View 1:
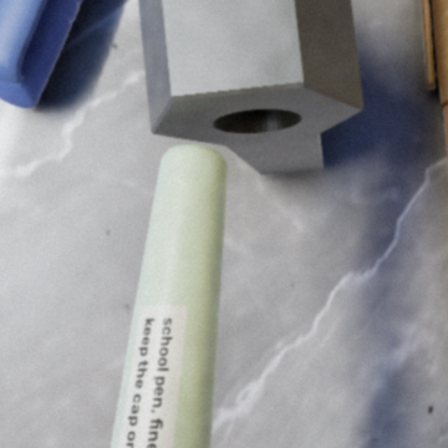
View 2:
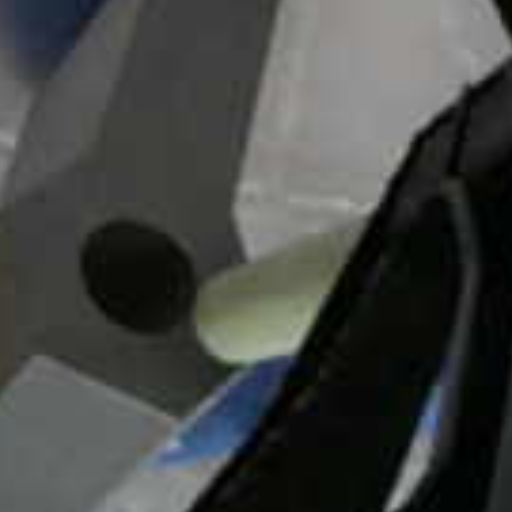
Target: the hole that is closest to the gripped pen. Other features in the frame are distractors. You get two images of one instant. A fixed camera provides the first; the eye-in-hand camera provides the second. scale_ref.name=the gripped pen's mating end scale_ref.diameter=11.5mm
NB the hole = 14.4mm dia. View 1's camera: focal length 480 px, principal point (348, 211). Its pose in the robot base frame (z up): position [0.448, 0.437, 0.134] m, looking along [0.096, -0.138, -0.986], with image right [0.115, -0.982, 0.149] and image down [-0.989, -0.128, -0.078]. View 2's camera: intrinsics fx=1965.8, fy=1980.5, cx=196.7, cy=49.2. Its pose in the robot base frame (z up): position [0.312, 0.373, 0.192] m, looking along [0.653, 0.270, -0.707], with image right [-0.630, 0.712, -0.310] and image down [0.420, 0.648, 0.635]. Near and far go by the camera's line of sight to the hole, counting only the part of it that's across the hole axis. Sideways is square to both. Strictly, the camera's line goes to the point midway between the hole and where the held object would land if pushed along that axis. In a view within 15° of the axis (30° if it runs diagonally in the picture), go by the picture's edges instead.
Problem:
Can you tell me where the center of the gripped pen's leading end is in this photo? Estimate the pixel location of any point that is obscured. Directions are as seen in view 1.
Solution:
(196, 154)
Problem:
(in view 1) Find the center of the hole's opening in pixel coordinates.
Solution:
(258, 122)
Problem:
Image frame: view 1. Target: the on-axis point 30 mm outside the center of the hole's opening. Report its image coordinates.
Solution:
(278, 306)
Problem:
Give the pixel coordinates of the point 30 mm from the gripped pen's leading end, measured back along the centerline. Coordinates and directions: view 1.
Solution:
(172, 357)
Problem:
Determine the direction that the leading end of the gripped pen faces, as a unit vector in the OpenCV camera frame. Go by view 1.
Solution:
[-0.02, -0.93, 0.37]
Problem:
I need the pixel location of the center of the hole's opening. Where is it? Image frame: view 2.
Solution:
(139, 276)
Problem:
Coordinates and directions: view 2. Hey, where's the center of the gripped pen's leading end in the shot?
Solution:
(227, 320)
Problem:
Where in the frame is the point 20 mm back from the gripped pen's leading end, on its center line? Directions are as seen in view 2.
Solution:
(319, 290)
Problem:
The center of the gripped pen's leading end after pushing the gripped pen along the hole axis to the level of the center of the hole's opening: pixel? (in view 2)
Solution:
(206, 341)
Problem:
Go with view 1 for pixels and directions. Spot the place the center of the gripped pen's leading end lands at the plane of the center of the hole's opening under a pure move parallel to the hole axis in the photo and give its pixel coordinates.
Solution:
(193, 122)
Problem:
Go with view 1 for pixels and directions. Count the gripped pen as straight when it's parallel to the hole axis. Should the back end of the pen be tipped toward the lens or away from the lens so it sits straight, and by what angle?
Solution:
Away from the lens, 17.0°
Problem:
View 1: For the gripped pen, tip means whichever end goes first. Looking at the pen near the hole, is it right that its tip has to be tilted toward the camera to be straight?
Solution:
Yes
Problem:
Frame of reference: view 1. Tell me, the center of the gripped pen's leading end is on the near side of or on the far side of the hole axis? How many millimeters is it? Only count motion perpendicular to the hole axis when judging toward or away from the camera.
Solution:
near side, 2.0 mm
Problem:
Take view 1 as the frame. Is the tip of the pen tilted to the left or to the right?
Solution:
The tip is tilted to the right.
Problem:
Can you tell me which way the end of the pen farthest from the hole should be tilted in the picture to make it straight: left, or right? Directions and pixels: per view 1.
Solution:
Right
